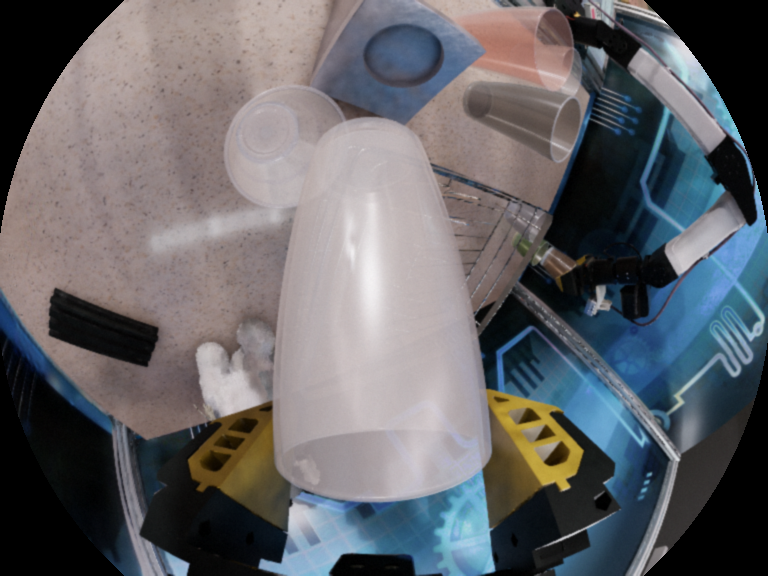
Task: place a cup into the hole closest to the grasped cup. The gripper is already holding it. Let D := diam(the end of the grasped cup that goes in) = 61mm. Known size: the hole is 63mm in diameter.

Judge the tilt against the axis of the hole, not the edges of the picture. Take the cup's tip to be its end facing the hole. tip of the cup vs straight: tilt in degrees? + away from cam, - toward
+3°
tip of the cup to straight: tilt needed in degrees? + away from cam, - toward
-3°
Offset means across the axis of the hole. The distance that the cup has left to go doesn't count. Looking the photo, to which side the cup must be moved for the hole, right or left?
Right
